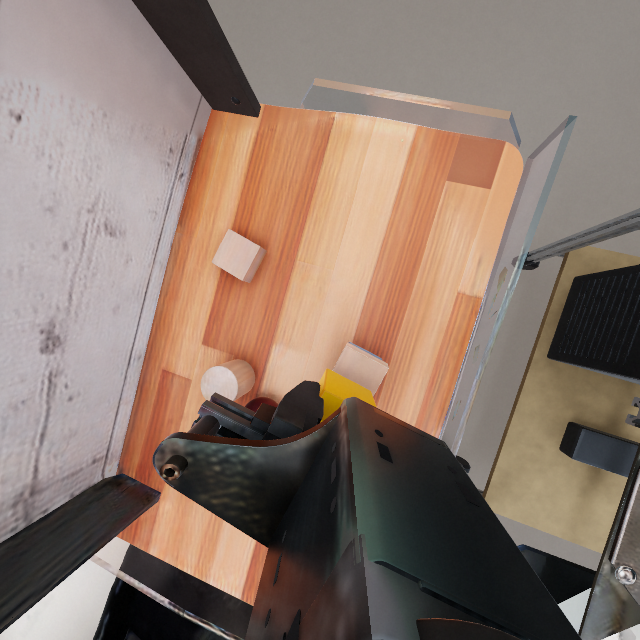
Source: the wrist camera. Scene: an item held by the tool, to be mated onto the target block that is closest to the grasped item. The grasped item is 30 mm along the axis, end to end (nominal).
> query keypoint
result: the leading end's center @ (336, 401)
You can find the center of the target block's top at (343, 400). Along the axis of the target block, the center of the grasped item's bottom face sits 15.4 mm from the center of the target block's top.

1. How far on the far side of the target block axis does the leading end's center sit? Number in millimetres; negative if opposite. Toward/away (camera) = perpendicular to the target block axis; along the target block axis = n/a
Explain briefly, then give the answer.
Leading end at (336, 401), target block at (343, 400)
Gap along the axis ≈ 15.4 mm
Pushed straight on, it lands at (339, 393)
Its miss has a component of 4.8 px towards the camera
Scale that way ≈ 1.63 px/mm
Offset = 4.8 / 1.63 = 2.9 mm
Answer: -2.9

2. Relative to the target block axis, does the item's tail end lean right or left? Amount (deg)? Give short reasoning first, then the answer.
Leading end at (336, 401)
10 mm back along its center line: (336, 410)
If it were straight, that would be at (334, 407)
The difference has a component of 2.9 px right
At about 1.99 px/mm, that's 2.9 / 1.99 = 1.5 mm
Its tail end leans asin(1.5 / 10) = 9° that way, so its leading end points left
Answer: 9 degrees right

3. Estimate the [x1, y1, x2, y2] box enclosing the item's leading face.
[302, 367, 371, 434]

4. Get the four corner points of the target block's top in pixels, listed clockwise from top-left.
(345, 344), (389, 368), (341, 455), (300, 429)

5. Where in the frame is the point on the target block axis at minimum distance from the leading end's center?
(341, 408)
